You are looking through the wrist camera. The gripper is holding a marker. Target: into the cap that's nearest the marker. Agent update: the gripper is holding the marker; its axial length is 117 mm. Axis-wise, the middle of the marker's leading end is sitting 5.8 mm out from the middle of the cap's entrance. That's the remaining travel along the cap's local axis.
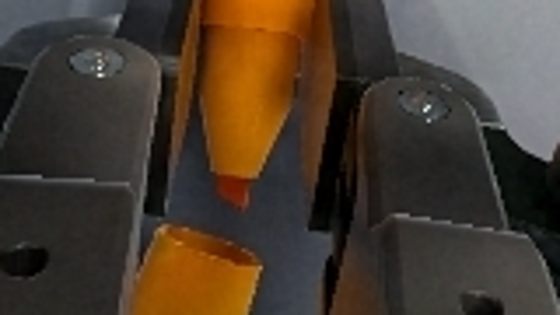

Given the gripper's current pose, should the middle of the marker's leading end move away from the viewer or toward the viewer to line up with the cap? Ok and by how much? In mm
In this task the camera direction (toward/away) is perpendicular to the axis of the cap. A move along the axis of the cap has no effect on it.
Can't tell exactly from this view: probably between 5.0 mm toward and 6.0 mm away. A closer look or another angle would help.

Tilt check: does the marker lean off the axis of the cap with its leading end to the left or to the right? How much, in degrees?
Right, 12 degrees

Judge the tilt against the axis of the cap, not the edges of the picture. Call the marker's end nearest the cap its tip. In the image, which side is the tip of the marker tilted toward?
Right

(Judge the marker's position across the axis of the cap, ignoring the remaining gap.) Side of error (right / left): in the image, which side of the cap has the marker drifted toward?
Right

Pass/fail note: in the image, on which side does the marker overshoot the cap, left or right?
Right

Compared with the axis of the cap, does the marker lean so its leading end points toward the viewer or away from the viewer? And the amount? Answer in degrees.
Away, 2 degrees
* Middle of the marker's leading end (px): (233, 208)
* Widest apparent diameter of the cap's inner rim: 94 px
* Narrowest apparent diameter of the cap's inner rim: 18 px
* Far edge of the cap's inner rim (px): (213, 237)
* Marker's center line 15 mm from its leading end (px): (248, 106)
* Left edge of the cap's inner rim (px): (165, 229)
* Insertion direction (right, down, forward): [-0.33, 0.93, -0.14]
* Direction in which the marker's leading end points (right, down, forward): [-0.13, 0.99, -0.10]
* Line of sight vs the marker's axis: 80 degrees
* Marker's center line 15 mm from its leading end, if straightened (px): (268, 110)
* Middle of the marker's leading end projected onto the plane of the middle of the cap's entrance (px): (219, 247)
